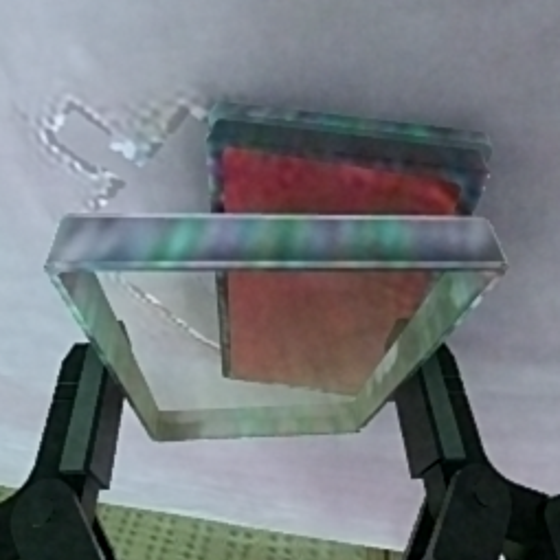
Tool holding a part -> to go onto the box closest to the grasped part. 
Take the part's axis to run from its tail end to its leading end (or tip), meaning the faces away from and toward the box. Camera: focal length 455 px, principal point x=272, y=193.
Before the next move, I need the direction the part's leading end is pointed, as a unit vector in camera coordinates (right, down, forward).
[-0.04, -0.77, 0.64]
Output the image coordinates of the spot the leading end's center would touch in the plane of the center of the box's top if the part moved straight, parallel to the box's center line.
x=281, y=276
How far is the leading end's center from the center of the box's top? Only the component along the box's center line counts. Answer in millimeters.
28.0 mm
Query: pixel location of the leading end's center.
x=265, y=348
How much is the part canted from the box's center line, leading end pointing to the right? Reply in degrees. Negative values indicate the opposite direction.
-13
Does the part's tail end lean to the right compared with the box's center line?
yes
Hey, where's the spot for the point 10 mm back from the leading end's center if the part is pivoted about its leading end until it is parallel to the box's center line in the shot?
x=258, y=380
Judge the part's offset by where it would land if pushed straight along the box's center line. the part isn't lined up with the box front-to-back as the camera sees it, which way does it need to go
back, away from the camera
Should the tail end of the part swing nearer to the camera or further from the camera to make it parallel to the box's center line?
nearer
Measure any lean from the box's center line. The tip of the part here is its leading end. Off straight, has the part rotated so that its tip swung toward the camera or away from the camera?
Toward the camera
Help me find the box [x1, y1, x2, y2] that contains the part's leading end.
[54, 212, 495, 412]
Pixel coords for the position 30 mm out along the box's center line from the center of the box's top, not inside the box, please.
x=310, y=382
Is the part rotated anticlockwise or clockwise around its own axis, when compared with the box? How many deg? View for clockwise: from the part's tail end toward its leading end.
3 degrees clockwise
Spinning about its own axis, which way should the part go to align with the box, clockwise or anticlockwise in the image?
It should go anticlockwise.
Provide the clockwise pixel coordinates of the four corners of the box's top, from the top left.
x=203, y=133, x=493, y=169, x=396, y=411, x=220, y=377
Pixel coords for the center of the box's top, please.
x=320, y=302
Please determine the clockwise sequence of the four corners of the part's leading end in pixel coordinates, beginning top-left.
x=54, y=212, x=495, y=215, x=356, y=407, x=154, y=412
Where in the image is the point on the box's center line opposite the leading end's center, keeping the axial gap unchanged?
x=311, y=375
